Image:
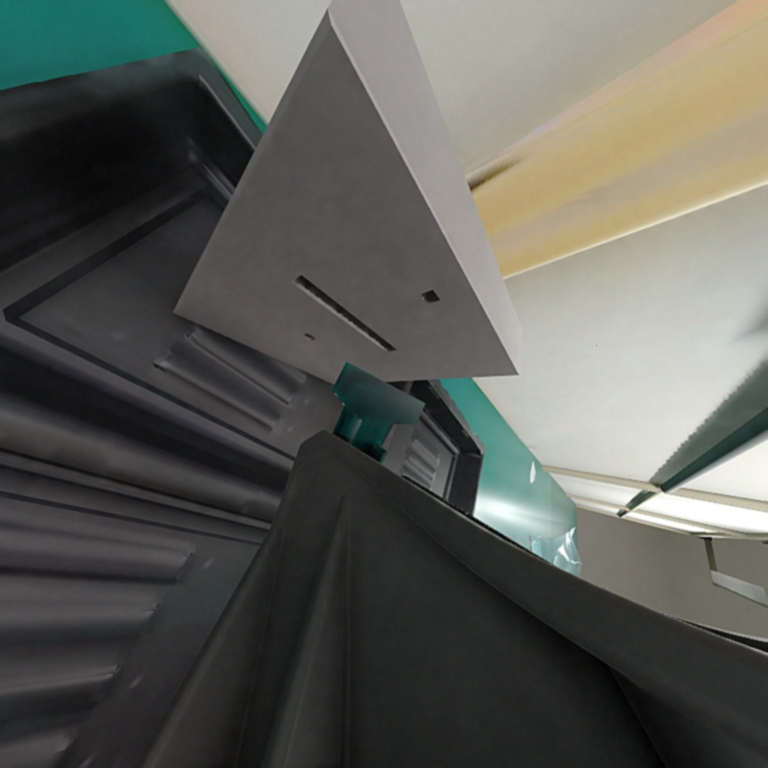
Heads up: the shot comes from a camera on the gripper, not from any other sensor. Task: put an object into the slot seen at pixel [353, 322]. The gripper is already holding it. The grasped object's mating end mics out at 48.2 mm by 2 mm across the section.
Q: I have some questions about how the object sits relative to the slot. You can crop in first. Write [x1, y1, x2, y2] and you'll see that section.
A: [240, 260, 510, 530]
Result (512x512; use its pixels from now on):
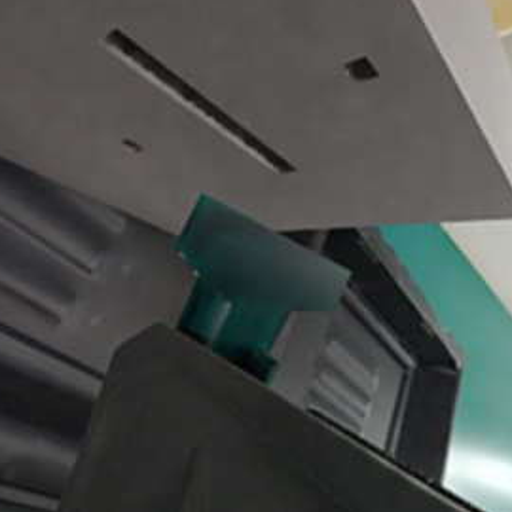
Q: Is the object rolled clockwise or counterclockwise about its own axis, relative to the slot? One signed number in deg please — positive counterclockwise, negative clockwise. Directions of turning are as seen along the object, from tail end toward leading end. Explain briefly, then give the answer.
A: Across its leading end, its midline runs from (203, 193) to (351, 266)
Matched to the slot, that would run from (210, 196) to (343, 262)
So it's rolled about 6° counterclockwise
Answer: +6
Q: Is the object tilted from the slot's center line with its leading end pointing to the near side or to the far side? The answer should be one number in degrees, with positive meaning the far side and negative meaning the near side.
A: -18
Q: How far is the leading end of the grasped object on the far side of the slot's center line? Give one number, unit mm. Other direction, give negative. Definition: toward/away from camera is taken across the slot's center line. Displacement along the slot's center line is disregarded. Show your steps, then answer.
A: Leading end at (288, 235), slot at (215, 117)
Gap along the axis ≈ 20.3 mm
Pushed straight in, it lands at (305, 155)
Its miss has a component of 13.1 px to the far side
Scale that way ≈ 2.15 px/mm
Offset = 13.1 / 2.15 = 6.1 mm
Answer: +6.1
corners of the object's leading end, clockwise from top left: (201, 192), (206, 194), (353, 267), (348, 264)
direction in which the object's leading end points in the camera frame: [0.44, -0.90, -0.01]
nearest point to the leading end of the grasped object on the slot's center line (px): (190, 202)
